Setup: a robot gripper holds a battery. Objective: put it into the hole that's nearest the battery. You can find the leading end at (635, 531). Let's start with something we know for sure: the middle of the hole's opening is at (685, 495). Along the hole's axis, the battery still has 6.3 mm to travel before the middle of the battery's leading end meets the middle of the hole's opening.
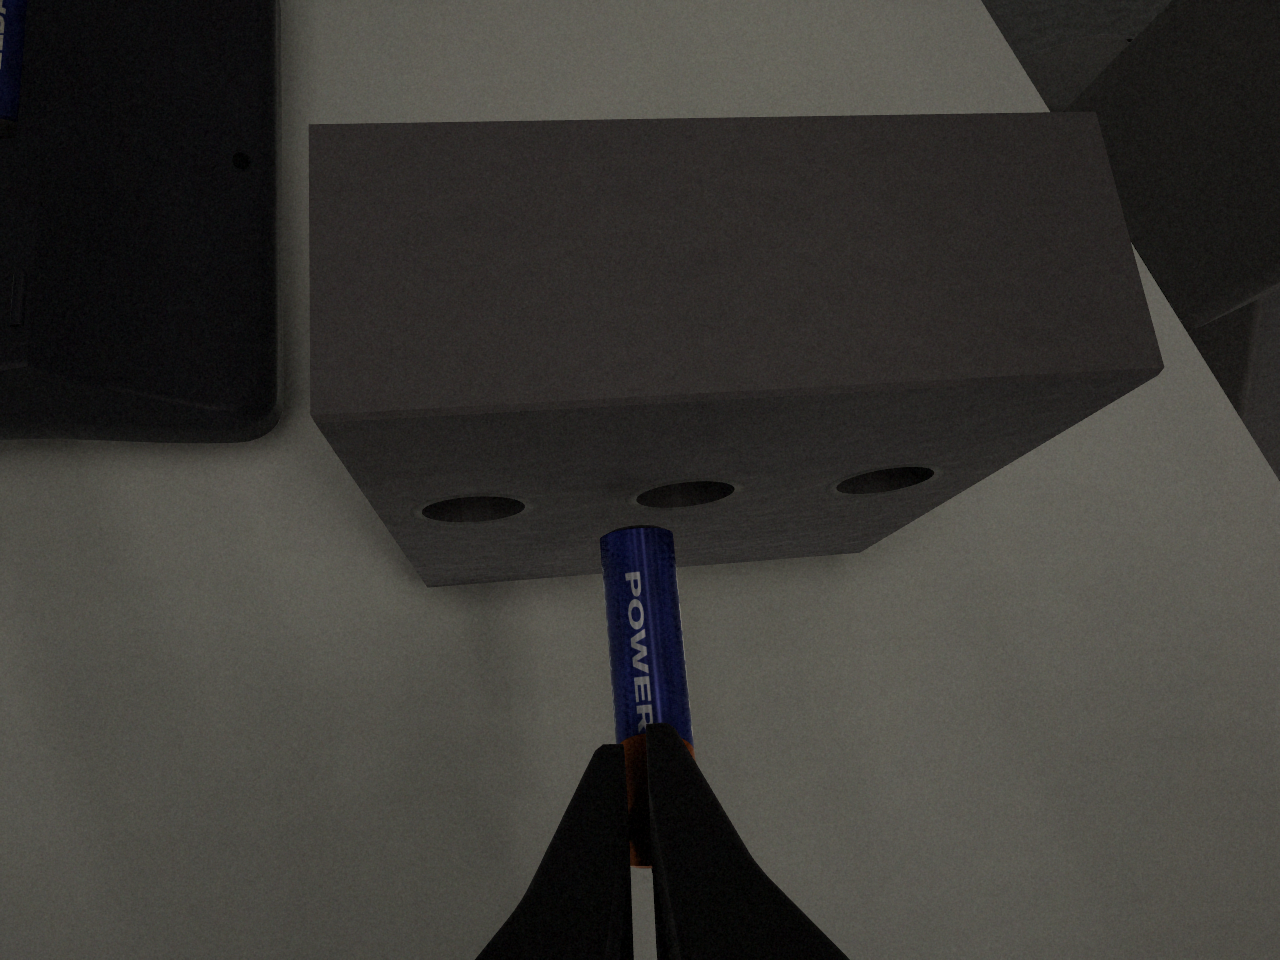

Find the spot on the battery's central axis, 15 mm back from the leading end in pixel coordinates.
(645, 638)
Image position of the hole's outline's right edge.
(734, 489)
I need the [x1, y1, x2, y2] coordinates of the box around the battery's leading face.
[599, 522, 672, 539]
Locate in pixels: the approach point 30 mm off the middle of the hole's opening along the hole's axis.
(709, 699)
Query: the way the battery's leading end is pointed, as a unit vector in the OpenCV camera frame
[-0.09, -0.96, 0.27]
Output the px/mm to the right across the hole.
6.7
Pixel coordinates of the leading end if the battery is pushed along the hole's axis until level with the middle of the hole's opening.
(631, 488)
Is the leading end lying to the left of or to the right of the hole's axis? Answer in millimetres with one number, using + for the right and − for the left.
-7.7
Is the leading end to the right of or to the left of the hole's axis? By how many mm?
7.7 mm left
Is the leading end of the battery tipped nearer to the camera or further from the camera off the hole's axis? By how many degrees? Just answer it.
1 deg further
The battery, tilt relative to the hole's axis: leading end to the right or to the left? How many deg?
1 deg right
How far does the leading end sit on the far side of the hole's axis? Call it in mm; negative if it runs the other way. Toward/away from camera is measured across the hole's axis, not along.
-7.4
